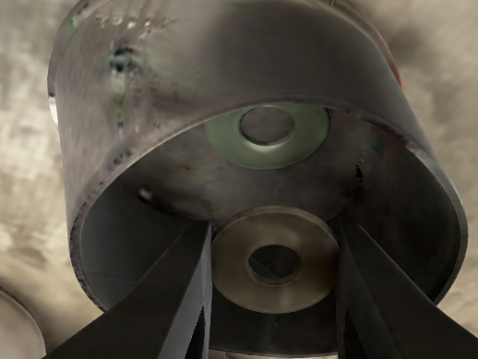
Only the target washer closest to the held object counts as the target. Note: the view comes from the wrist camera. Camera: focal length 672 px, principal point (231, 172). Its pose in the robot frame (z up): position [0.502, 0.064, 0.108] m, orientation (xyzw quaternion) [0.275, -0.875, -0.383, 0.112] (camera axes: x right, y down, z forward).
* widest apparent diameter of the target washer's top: 127 px
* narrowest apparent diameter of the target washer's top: 93 px
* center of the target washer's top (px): (267, 127)
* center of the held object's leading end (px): (274, 258)
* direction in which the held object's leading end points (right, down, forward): [0.05, -0.56, 0.83]
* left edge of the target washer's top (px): (204, 129)

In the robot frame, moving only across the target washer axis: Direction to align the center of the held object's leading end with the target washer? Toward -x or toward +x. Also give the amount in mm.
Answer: 0 mm
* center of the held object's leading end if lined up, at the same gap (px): (271, 257)

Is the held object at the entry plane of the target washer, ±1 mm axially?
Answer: no
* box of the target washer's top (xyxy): [204, 77, 331, 170]

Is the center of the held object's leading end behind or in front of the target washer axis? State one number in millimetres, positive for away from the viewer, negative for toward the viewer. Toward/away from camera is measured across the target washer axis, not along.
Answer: 0

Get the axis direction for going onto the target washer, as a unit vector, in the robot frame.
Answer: [0.00, 0.00, -1.00]

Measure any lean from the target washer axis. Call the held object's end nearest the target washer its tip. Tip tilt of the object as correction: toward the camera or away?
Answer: As correction, the tip should be tilted 13° toward the camera.

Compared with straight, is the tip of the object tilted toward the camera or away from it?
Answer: The tip is tilted 13° away from the camera.
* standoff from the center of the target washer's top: 33 mm

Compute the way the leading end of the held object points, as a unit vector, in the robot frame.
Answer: [-0.16, 0.16, -0.97]

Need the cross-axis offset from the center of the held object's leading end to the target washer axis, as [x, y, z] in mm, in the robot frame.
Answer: [0.4, 0.1, 0.0]
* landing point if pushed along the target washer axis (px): (269, 127)
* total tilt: 13°
